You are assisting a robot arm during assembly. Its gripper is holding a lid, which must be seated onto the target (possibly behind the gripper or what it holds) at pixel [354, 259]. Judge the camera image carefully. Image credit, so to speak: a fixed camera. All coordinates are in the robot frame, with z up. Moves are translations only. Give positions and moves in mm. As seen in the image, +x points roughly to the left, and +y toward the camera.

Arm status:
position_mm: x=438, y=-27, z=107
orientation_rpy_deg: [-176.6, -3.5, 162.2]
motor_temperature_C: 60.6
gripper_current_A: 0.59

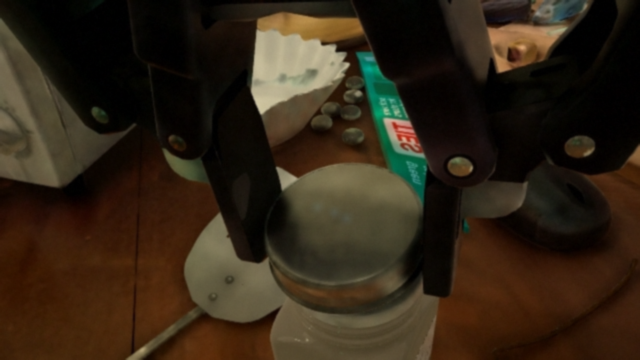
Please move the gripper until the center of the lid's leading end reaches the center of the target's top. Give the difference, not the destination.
x=-2, y=1, z=-6
